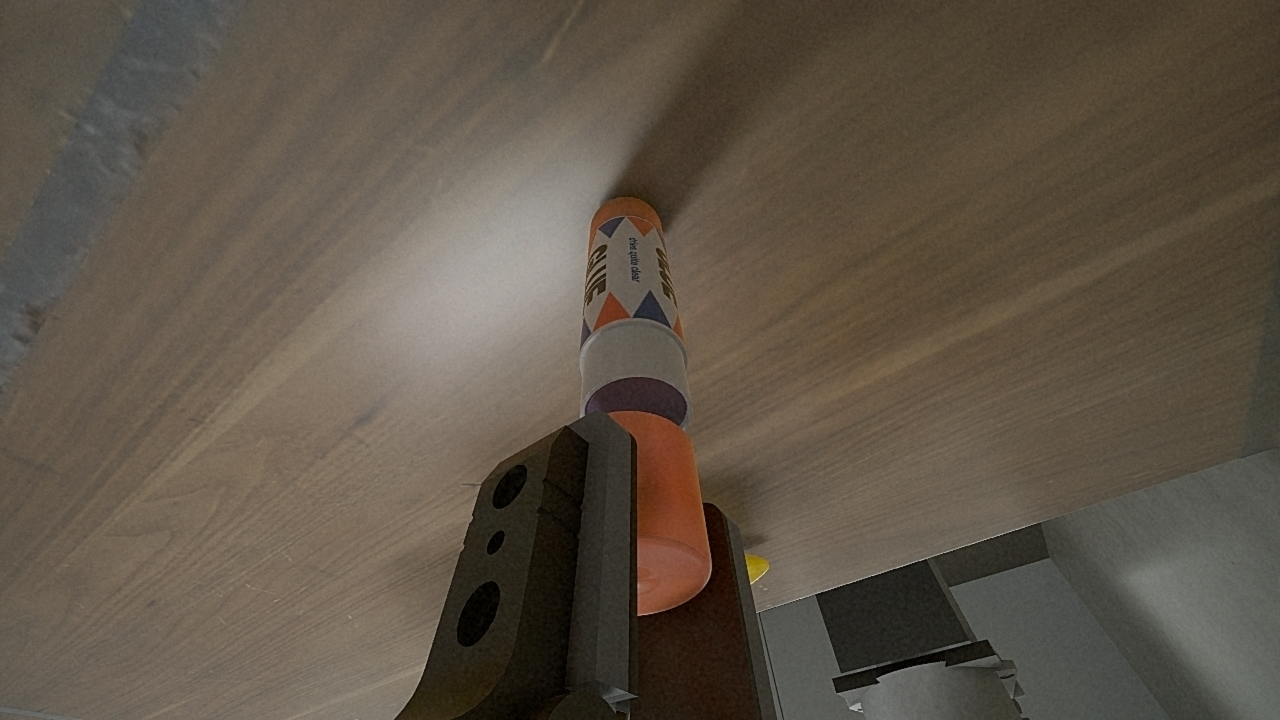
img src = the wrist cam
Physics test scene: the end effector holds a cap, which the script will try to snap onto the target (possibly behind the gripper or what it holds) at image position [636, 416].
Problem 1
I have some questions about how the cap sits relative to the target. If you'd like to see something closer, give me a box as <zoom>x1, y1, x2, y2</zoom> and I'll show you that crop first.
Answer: <zoom>520, 340, 740, 560</zoom>
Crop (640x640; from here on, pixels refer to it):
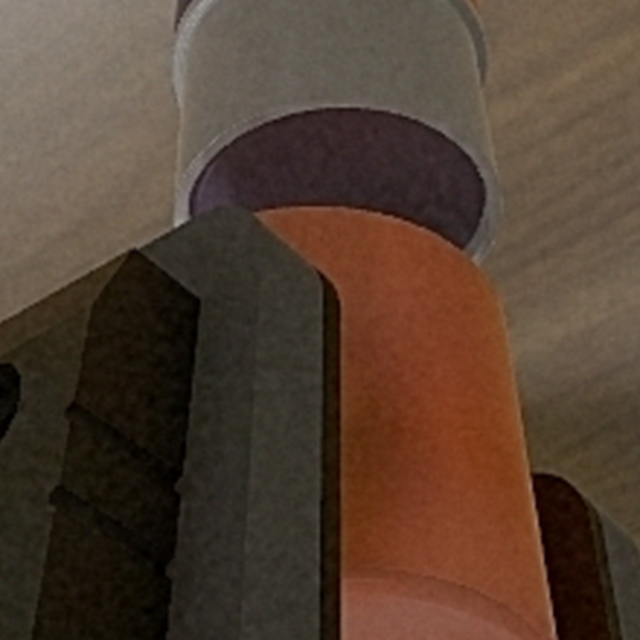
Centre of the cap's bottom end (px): (309, 347)
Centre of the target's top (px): (338, 221)
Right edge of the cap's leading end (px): (505, 336)
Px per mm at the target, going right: 13.3
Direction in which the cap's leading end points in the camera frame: [-0.05, -0.61, 0.79]
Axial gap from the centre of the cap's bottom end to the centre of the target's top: 11 mm
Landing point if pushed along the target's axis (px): (305, 225)
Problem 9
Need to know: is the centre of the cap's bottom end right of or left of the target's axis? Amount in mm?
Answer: 3 mm left
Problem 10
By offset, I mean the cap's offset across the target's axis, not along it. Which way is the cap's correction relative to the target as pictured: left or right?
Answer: Right
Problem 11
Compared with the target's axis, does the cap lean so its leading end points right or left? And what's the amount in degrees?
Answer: 0°
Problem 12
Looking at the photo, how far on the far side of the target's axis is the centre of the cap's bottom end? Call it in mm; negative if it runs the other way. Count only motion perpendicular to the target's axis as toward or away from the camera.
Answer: 0
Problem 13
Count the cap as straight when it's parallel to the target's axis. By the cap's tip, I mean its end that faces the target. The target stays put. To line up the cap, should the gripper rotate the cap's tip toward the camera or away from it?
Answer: Rotate the tip 2° toward the camera.
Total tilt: 2°
